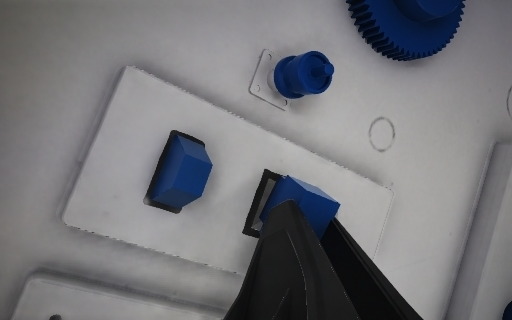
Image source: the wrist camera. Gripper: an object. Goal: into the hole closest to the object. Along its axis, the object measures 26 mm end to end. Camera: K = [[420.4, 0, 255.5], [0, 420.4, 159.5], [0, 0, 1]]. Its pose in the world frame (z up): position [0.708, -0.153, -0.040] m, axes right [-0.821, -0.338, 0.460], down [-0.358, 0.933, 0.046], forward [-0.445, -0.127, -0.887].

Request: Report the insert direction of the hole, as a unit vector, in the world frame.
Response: [0.00, 0.00, -1.00]
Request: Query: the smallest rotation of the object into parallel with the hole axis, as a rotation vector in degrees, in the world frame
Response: [14, -6, 0]
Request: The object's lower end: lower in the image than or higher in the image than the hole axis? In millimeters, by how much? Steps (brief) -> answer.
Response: Leading end at (278, 200), hole at (271, 207)
Gap along the axis ≈ 2.8 mm
Pushed straight in, it lands at (274, 198)
Its miss has a component of 8.8 px up in the image
Scale that way ≈ 2.85 px/mm
Offset = 8.8 / 2.85 = 3.1 mm
Answer: higher, 3.1 mm
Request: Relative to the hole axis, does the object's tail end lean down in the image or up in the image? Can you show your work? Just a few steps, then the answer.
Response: Leading end at (278, 200)
10 mm back along its center line: (288, 210)
If it were straight, that would be at (294, 204)
The difference has a component of 7.3 px down in the image
At about 3.08 px/mm, that's 7.3 / 3.08 = 2.4 mm
Its tail end leans asin(2.4 / 10) = 14° that way, so its leading end points up in the image
Answer: down
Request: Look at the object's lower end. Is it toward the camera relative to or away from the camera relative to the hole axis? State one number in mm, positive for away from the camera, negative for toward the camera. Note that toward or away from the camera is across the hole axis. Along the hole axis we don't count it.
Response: +0.4
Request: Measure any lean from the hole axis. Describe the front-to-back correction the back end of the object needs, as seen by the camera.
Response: Leaning away from the camera
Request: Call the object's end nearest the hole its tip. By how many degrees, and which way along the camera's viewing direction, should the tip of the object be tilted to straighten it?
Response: 8° toward the camera
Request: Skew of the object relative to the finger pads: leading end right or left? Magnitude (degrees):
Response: Hard to tell from this view: somewhere between 27° left and 15° right. A closer look or another angle would help.
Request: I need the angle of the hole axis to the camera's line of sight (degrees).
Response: 31°
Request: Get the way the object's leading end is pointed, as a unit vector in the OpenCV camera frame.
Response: [-0.27, -0.24, 0.93]
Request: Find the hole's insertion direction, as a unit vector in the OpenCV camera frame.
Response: [-0.46, -0.05, 0.89]
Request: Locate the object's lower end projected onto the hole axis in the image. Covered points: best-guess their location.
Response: (275, 208)
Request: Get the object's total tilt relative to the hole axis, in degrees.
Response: 16°
